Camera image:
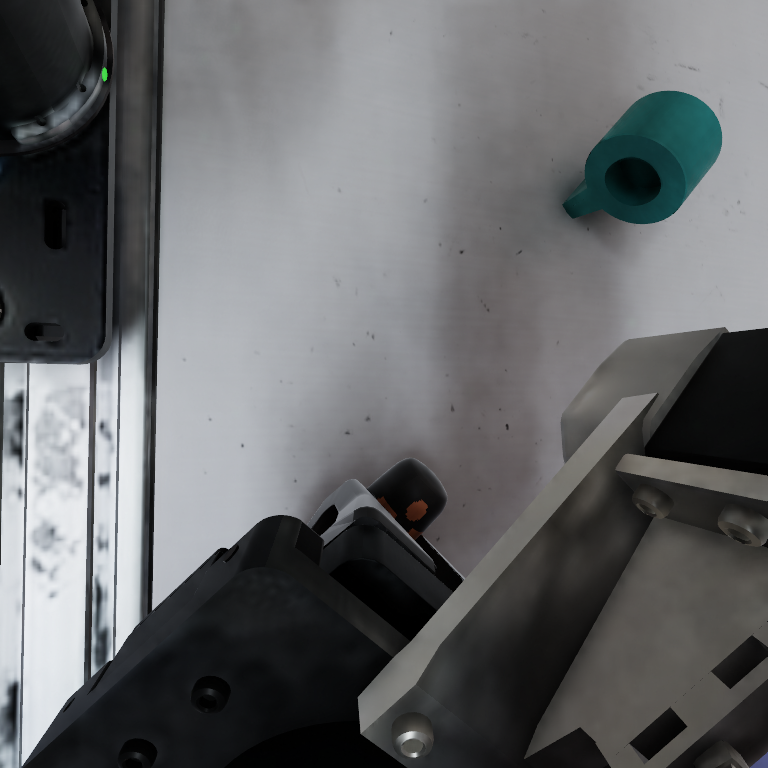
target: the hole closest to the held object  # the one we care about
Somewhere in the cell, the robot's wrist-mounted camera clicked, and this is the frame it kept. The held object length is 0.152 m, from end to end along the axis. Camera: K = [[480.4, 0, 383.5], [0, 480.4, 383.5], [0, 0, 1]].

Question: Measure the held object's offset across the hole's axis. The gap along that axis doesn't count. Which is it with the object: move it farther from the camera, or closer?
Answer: Move it farther from the camera, 15.3 mm.
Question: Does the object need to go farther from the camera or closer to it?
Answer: Farther from the camera, by 15.3 mm.
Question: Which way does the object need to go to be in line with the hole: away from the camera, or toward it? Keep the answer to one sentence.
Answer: It needs to go away from the camera.
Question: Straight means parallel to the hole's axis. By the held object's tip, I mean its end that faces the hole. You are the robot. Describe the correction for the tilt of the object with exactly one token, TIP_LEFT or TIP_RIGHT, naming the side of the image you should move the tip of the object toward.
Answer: TIP_LEFT
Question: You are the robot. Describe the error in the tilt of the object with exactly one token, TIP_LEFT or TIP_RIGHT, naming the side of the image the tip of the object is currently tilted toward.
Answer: TIP_RIGHT
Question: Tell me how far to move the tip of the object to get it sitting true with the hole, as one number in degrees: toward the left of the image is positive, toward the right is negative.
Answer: 7.5°
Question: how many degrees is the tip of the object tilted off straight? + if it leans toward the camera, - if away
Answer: +20.1°
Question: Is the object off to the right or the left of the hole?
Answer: It's off to the right.
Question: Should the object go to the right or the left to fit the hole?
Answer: It should go to the left.
